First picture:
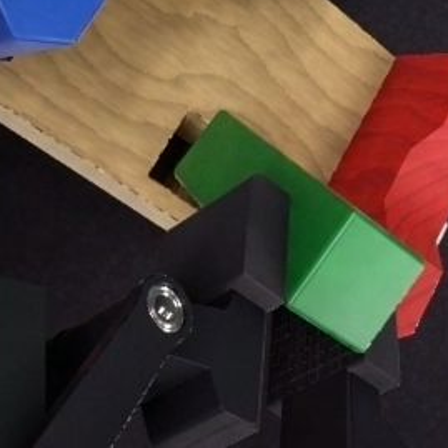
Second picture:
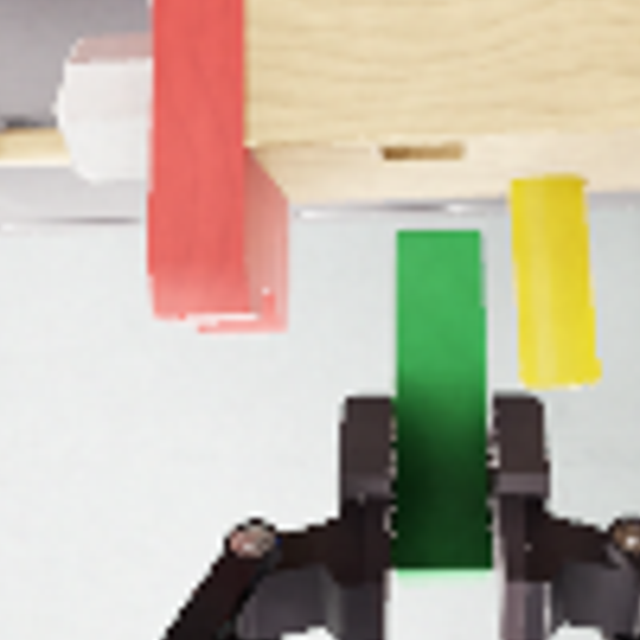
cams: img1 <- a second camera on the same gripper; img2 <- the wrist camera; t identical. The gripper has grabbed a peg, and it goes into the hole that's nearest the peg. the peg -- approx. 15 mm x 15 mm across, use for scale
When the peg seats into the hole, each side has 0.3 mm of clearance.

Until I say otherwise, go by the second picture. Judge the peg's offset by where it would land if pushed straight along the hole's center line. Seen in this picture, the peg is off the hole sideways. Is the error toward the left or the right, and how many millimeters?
Toward the right, 2.4 mm

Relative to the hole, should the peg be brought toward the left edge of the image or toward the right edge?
It should be brought toward the left edge.

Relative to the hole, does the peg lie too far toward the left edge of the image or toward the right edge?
It lies too far toward the right edge.

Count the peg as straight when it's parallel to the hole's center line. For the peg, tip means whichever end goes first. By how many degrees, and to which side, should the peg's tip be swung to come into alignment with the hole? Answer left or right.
2 degrees, left

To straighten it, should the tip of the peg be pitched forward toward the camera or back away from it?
The tip should be pitched forward toward the camera.

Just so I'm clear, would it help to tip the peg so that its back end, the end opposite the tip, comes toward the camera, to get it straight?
No

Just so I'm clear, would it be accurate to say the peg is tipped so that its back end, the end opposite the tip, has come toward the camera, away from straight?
Yes
